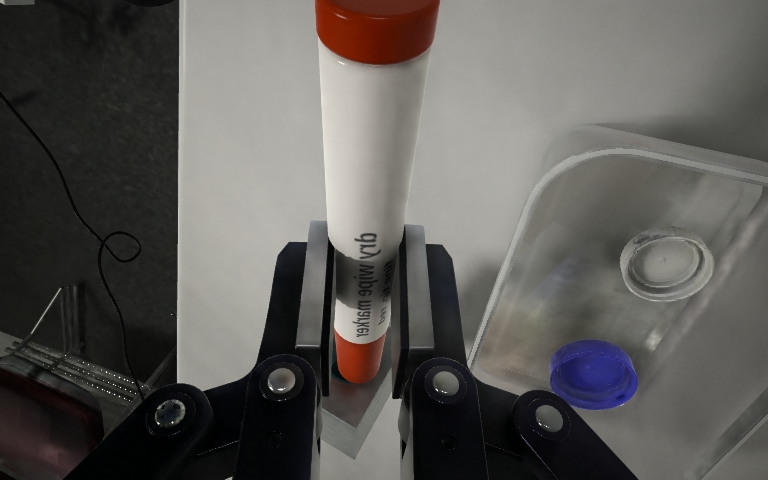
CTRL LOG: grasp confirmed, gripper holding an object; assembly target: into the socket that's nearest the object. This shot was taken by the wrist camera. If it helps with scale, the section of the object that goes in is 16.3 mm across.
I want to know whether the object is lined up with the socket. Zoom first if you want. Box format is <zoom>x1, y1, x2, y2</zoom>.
<zoom>290, 300, 430, 440</zoom>
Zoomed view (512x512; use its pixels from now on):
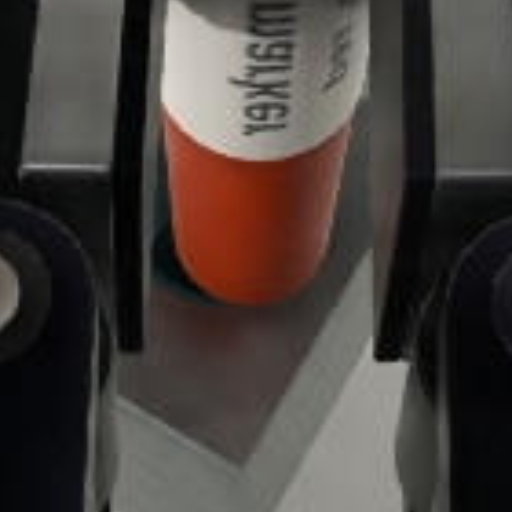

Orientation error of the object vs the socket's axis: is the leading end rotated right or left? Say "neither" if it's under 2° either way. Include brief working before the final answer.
Leading end at [251, 232]
30 mm back along its center line: [258, 94]
If it were straight, that would be at [258, 95]
The difference has a component of 0.2 px left
At about 11.52 px/mm, that's 0.2 / 11.52 = 0.0 mm
Its rear end leans asin(0.0 / 30) = 0° that way
Final answer: neither

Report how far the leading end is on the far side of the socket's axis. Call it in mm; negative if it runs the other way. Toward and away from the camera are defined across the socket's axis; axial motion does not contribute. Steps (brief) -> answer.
Leading end at [251, 232], socket at [224, 207]
Gap along the axis ≈ 1.6 mm
Pushed straight in, it lands at [251, 239]
Its miss has a component of 31.2 px towards the camera
Scale that way ≈ 9.33 px/mm
Offset = 31.2 / 9.33 = 3.3 mm
Final answer: -3.3

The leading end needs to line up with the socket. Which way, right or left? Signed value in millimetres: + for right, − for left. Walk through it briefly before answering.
Leading end at [251, 232], socket at [224, 207]
Gap along the axis ≈ 1.6 mm
Pushed straight in, it lands at [251, 239]
Its miss has a component of 27.4 px right
Scale that way ≈ 9.81 px/mm
Offset = 27.4 / 9.81 = 2.8 mm
Final answer: -2.8

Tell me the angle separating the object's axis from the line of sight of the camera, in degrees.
23

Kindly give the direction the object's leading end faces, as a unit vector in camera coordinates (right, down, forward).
[-0.06, 0.61, 0.79]

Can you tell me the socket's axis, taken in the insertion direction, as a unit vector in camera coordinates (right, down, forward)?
[-0.06, 0.61, 0.79]
